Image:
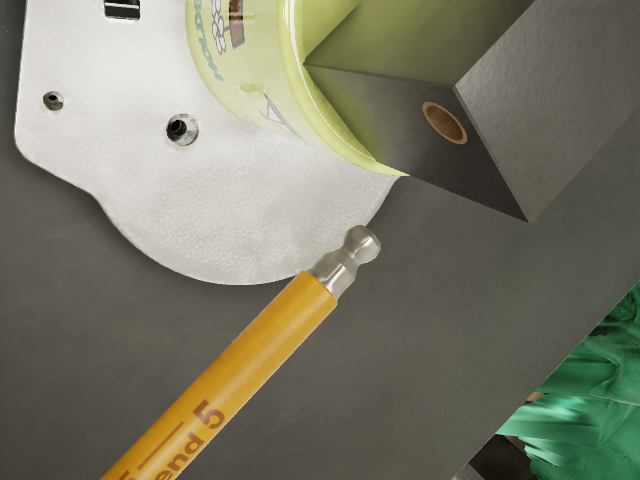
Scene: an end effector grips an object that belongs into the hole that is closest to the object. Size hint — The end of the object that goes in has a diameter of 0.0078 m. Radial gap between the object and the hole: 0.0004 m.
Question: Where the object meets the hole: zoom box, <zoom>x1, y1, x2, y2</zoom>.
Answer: <zoom>230, 10, 590, 370</zoom>
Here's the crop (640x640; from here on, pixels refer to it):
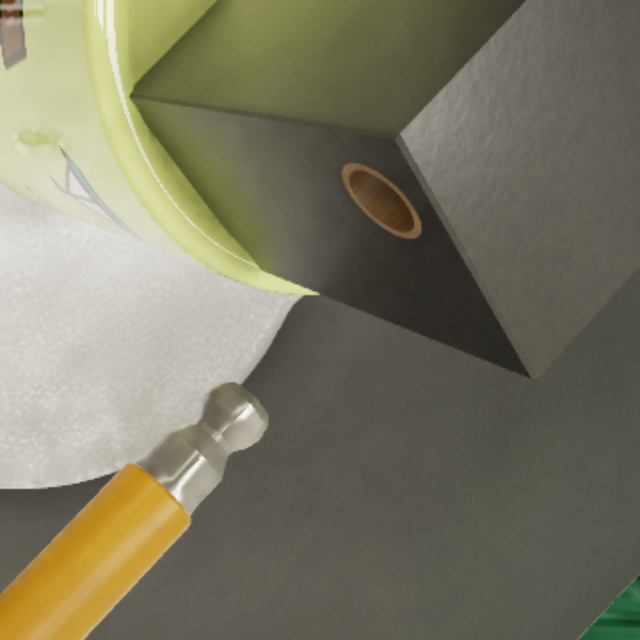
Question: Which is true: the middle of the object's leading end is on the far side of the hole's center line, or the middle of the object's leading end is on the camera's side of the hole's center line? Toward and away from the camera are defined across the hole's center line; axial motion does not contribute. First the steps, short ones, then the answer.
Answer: Leading end at (248, 398), hole at (381, 201)
Gap along the axis ≈ 25.5 mm
Pushed straight in, it lands at (436, 198)
Its miss has a component of 40.1 px towards the camera
Scale that way ≈ 4.3 px/mm
Offset = 40.1 / 4.3 = 9.3 mm
Answer: camera's side
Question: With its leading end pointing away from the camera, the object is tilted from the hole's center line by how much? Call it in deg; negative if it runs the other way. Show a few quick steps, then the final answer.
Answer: If it were straight, the object would be seen about 81° from end-on
It's seen about 76° from end-on
Its rear end leans 81 - 76 = 5° towards the camera, so its leading end points away from the camera
Answer: 5
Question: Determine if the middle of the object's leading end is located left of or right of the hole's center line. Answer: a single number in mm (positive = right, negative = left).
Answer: 3.7
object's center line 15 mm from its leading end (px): (133, 521)
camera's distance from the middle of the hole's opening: 10.3 cm
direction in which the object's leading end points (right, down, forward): [0.68, -0.71, 0.17]
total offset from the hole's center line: 10.0 mm
